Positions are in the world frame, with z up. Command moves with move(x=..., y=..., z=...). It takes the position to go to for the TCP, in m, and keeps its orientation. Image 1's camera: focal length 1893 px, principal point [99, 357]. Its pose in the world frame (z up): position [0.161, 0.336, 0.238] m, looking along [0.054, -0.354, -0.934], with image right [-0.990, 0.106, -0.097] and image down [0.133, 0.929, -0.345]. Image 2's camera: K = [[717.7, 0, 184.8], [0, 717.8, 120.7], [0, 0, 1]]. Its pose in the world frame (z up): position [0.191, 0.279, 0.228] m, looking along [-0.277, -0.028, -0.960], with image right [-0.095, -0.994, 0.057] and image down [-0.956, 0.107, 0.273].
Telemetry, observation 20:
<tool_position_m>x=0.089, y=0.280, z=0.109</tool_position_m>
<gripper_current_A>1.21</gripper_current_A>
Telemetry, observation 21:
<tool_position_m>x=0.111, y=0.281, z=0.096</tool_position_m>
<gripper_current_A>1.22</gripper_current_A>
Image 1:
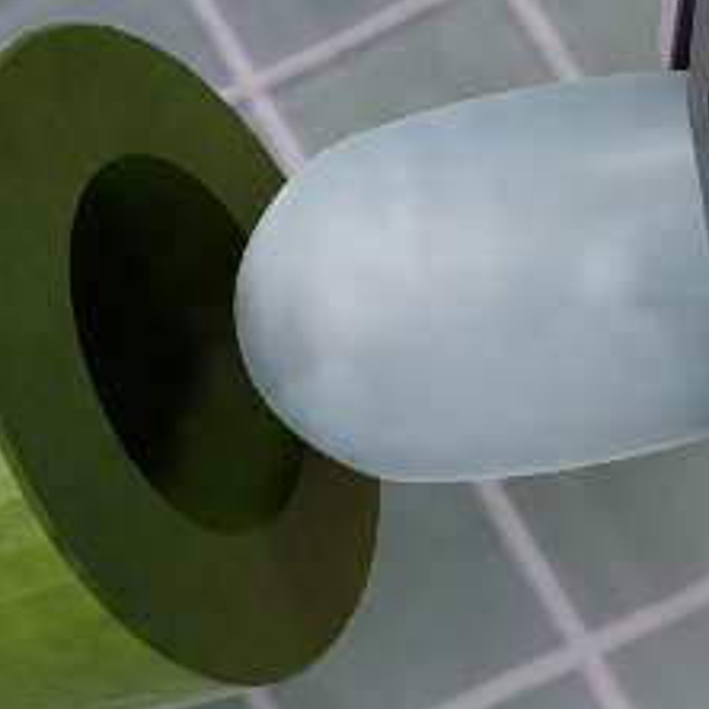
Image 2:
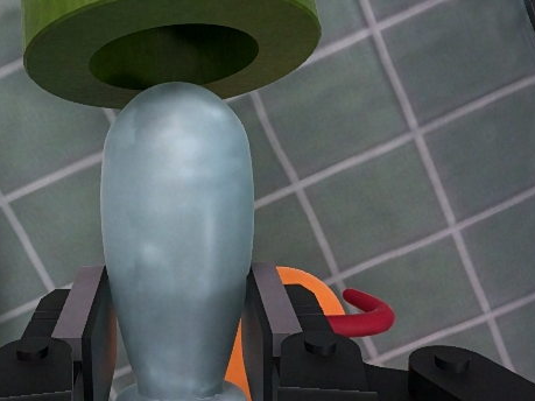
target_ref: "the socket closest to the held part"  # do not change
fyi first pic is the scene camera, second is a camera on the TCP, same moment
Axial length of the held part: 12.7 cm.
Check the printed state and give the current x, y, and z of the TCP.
x=0.111, y=0.281, z=0.096
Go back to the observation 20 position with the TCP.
move(x=0.089, y=0.280, z=0.109)
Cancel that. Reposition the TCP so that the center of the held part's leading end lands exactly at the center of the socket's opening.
move(x=0.116, y=0.281, z=0.096)
